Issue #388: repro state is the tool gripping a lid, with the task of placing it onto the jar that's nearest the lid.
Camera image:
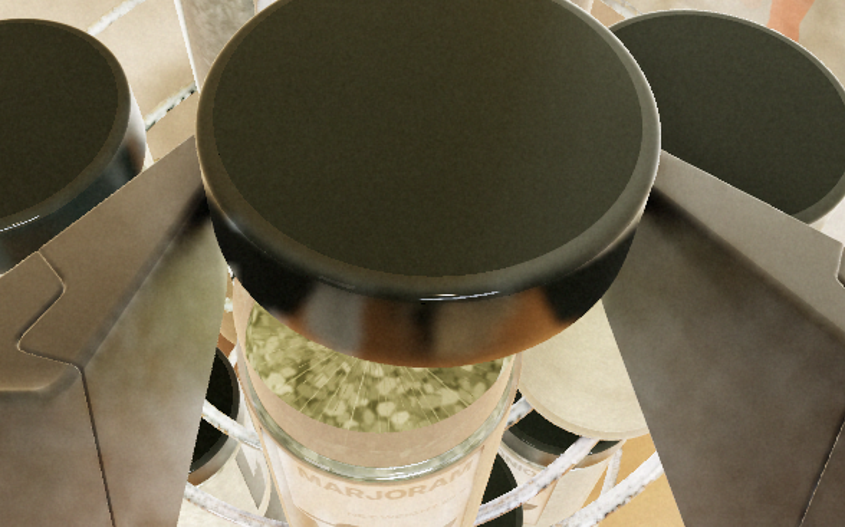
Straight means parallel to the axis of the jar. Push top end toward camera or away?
toward
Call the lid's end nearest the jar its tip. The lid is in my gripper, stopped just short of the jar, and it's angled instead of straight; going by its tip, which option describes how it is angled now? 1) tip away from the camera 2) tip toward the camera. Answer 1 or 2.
2
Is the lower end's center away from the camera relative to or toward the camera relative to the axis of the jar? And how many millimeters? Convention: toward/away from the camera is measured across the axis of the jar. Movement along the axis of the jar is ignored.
3.0 mm toward
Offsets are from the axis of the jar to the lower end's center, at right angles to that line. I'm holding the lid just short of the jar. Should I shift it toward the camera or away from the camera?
I should shift it away from the camera.
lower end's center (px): (419, 181)
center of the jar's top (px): (378, 324)
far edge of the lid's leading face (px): (418, 41)
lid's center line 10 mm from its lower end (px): (423, 116)
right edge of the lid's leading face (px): (632, 185)
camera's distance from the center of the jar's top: 13.4 cm
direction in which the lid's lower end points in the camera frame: [0.03, 0.64, 0.77]
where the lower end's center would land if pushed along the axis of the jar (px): (410, 344)
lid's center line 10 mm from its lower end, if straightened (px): (422, 122)
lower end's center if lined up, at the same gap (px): (375, 157)
